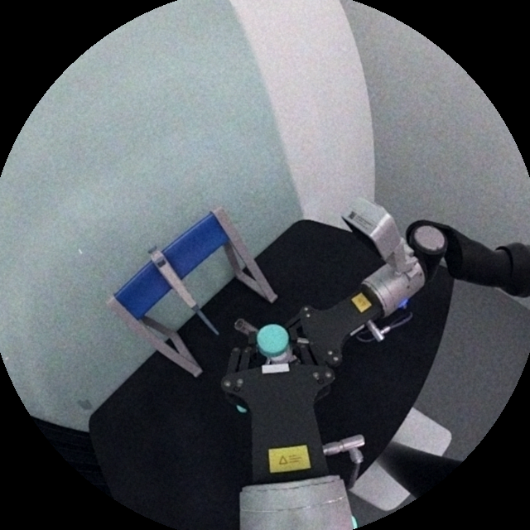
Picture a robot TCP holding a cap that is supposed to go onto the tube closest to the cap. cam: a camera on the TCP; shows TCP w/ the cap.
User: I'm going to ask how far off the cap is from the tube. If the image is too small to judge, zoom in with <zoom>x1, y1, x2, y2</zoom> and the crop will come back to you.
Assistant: <zoom>230, 290, 330, 390</zoom>
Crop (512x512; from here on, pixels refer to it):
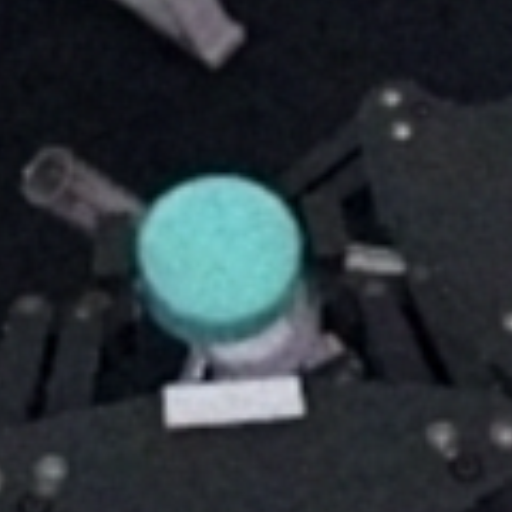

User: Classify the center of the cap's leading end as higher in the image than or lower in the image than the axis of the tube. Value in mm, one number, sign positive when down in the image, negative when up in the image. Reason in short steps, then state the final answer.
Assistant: Leading end at (218,270), tube at (240,308)
Gap along the axis ≈ 21.1 mm
Pushed straight on, it lands at (241,301)
Its miss has a component of 6.7 px up in the image
Scale that way ≈ 3.99 px/mm
Offset = 6.7 / 3.99 = 1.7 mm
=> -1.7

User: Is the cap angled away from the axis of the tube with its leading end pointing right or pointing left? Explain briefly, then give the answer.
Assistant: Leading end at (218,270)
10 mm back along its center line: (219,253)
If it were straight, that would be at (206,253)
The difference has a component of 12.1 px right
At about 4.85 px/mm, that's 12.1 / 4.85 = 2.5 mm
Its top leans asin(2.5 / 10) = 14° that way, so its leading end points left
=> Left

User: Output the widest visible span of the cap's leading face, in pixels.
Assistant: 163 px

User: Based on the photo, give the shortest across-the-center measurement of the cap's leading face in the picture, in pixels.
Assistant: 146 px

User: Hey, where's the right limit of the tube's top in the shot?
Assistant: (301,301)

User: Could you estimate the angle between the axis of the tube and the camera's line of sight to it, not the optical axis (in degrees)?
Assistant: 23 degrees

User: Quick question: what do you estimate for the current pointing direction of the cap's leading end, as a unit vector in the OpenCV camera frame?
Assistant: [0.03, 0.69, 0.73]
